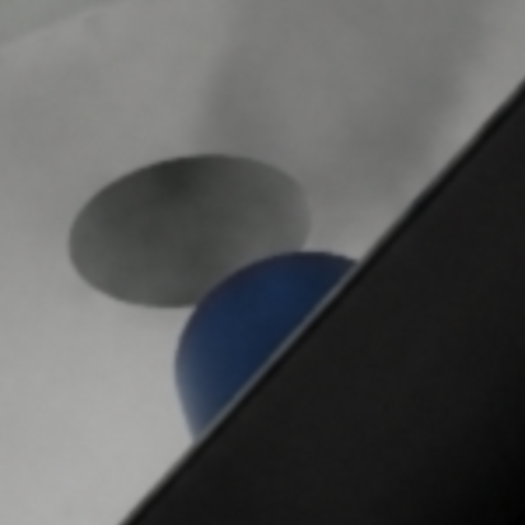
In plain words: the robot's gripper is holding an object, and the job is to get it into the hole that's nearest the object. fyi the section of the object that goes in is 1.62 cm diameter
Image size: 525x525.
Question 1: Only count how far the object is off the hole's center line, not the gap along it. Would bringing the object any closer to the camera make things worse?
Yes

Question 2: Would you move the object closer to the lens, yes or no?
No

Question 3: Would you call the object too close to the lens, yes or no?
Yes

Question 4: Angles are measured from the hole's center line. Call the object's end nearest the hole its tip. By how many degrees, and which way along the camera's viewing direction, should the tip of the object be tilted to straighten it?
24° toward the camera

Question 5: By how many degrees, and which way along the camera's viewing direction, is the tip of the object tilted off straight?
24° away from the camera

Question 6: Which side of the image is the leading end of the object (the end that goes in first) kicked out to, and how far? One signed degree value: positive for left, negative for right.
5°

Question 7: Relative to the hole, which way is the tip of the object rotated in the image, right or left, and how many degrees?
Left, 5 degrees

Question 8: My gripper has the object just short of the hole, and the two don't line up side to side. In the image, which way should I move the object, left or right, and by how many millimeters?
Left, 5.2 mm
